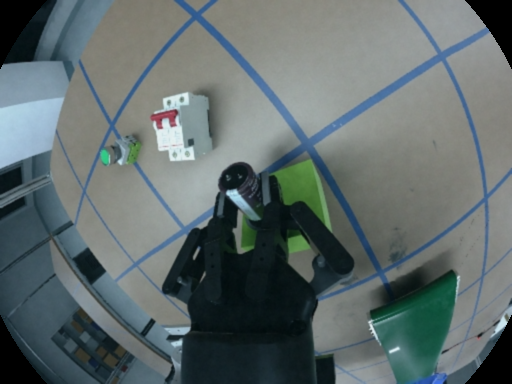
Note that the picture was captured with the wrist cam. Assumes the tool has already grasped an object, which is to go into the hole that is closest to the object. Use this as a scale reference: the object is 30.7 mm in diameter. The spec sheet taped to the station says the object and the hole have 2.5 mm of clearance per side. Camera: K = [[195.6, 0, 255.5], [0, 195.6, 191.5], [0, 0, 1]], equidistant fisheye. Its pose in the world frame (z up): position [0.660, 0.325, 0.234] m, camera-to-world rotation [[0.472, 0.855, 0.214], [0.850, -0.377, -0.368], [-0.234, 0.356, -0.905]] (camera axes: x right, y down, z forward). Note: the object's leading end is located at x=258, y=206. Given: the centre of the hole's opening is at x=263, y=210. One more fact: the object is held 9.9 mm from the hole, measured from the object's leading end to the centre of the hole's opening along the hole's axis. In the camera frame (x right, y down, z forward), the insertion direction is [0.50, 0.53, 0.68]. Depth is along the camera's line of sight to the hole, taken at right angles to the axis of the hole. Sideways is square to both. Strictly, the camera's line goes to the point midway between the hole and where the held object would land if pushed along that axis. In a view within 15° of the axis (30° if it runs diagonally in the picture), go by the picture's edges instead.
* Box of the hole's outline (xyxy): [248, 195, 279, 227]
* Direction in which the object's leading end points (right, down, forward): [0.37, 0.51, 0.78]
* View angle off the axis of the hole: 42°
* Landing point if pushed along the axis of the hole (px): x=262, y=211
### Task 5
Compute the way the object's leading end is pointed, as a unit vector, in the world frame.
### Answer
[0.78, -0.16, -0.61]
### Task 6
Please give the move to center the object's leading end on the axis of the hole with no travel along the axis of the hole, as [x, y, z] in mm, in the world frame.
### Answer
[-0.1, 0.2, -0.1]
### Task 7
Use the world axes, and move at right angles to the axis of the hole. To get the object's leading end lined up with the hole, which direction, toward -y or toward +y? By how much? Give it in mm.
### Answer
0.2 mm +y
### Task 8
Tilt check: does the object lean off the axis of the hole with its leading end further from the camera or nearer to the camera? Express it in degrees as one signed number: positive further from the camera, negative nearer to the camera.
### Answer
8
